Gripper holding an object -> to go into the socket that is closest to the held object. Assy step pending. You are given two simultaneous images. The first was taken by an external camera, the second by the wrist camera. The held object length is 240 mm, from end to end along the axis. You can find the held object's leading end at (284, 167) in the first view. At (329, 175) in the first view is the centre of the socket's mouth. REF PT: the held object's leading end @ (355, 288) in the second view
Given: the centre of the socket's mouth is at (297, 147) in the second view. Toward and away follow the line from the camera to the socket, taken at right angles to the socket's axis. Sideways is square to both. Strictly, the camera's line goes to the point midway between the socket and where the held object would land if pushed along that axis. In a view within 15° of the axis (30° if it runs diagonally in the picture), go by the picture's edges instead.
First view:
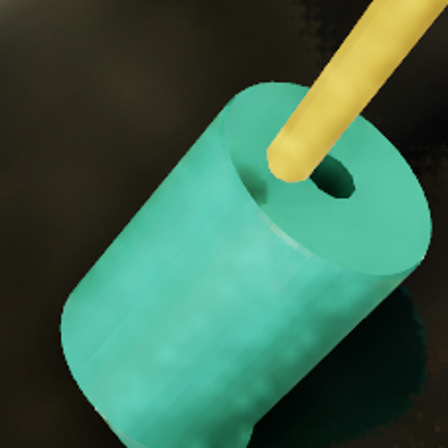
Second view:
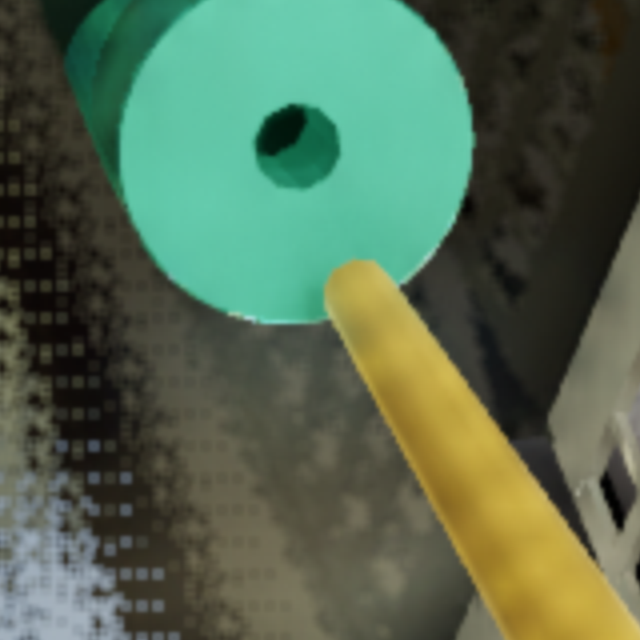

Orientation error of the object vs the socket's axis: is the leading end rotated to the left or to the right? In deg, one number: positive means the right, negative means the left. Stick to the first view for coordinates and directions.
+3
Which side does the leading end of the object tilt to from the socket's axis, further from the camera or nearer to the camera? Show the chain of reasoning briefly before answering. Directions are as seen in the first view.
Leading end at (284, 167)
20 mm back along its center line: (386, 33)
If it were straight, that would be at (409, 26)
The difference has a component of 17.5 px nearer to the camera
At about 5.81 px/mm, that's 17.5 / 5.81 = 3.0 mm
Its tail end leans asin(3.0 / 20) = 9° that way, so its leading end points further from the camera
Answer: Further
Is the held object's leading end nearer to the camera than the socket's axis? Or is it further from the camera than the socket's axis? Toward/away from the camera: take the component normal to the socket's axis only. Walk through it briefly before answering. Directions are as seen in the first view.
Leading end at (284, 167), socket at (329, 175)
Gap along the axis ≈ 3.7 mm
Pushed straight in, it lands at (263, 191)
Its miss has a component of 55.7 px nearer to the camera
Scale that way ≈ 5.95 px/mm
Offset = 55.7 / 5.95 = 9.4 mm
Answer: Nearer
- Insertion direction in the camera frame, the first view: [-0.46, 0.62, 0.64]
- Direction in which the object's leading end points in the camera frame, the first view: [-0.34, 0.58, 0.74]
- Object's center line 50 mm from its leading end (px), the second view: (515, 545)
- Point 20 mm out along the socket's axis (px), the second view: (330, 180)
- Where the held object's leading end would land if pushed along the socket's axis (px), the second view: (348, 280)
